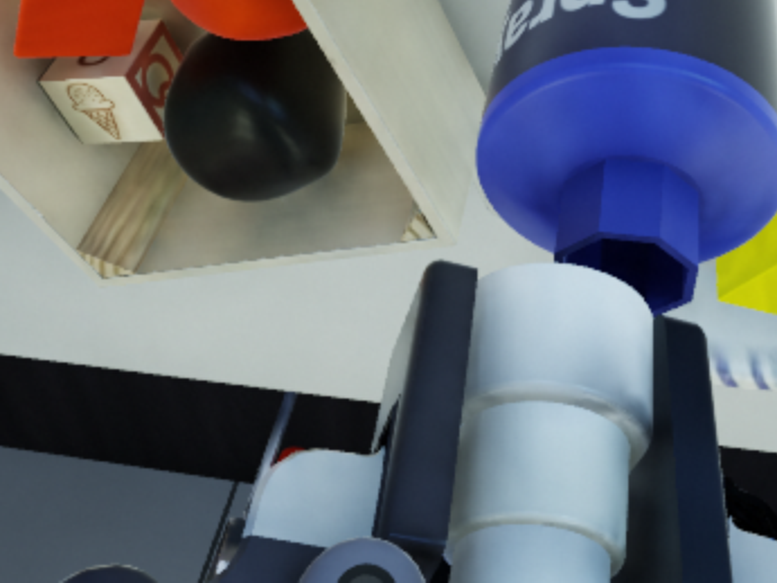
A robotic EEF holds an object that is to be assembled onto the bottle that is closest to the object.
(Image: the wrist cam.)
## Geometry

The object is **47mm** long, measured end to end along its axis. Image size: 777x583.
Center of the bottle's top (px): (624, 278)
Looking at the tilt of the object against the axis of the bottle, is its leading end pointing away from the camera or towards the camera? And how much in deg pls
Away, 1 deg
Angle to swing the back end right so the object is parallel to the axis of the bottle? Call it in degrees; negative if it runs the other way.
-2
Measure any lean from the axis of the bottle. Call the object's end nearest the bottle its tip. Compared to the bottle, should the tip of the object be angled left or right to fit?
Right.
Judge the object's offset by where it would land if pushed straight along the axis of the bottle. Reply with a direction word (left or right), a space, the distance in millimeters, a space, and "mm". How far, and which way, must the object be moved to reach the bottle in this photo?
right 9.4 mm
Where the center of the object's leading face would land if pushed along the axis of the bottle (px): (561, 264)
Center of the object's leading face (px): (553, 321)
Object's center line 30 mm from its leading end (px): (535, 550)
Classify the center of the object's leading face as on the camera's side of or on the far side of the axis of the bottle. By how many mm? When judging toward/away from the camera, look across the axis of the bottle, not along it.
Camera's side, 2.0 mm
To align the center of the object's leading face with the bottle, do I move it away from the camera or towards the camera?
Away
